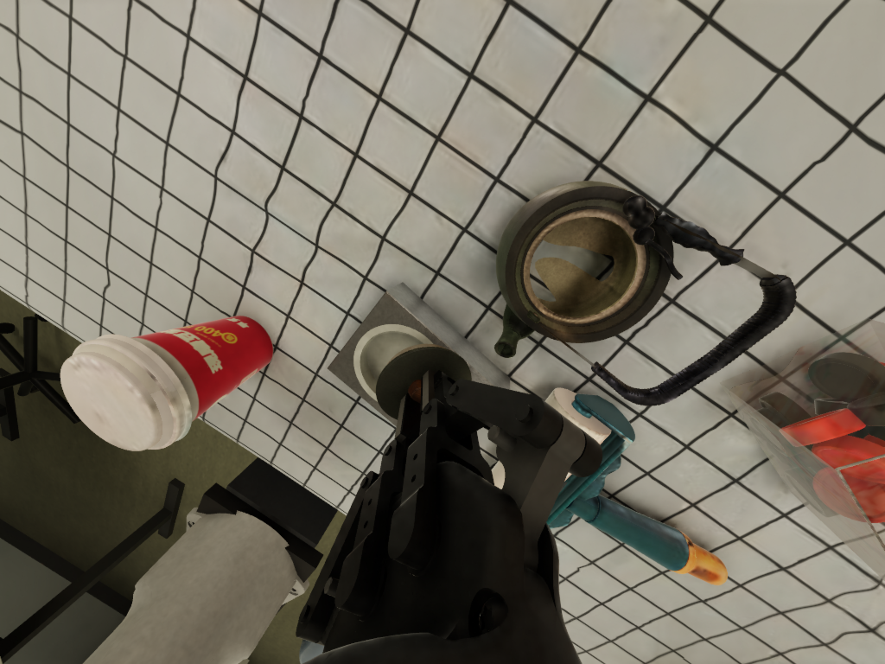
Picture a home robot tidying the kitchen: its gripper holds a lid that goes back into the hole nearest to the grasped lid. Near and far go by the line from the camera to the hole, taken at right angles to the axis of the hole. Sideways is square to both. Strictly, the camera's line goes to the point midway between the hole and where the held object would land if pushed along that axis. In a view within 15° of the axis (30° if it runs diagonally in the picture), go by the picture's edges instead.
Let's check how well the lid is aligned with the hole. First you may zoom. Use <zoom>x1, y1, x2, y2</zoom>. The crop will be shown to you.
<zoom>320, 300, 540, 520</zoom>
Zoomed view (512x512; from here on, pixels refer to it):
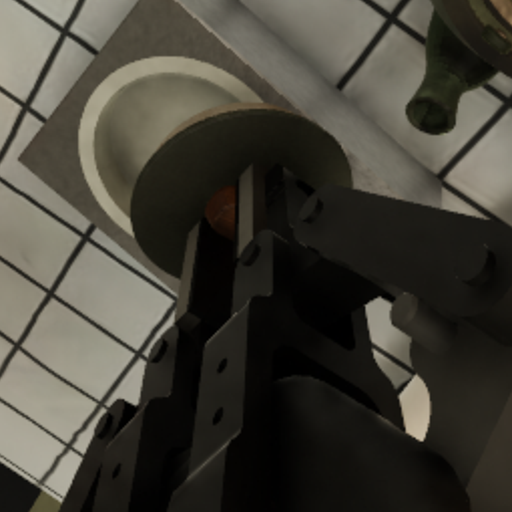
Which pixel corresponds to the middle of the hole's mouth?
x=181, y=162
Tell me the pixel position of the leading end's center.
x=238, y=177
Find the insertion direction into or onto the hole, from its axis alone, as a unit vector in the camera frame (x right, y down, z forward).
[0.21, -0.34, 0.92]
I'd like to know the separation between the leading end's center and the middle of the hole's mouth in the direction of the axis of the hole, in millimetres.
20.4 mm
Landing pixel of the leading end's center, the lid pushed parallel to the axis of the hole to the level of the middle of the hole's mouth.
x=255, y=146
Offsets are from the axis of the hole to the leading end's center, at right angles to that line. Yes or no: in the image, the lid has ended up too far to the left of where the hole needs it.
No
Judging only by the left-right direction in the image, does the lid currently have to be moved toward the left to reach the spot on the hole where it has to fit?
Yes
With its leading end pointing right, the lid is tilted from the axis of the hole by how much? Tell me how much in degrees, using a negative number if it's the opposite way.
-26
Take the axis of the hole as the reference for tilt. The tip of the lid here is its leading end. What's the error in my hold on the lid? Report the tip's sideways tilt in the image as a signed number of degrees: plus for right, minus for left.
-26°
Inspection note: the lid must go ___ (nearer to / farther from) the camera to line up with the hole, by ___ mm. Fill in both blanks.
Farther from, 20.4 mm
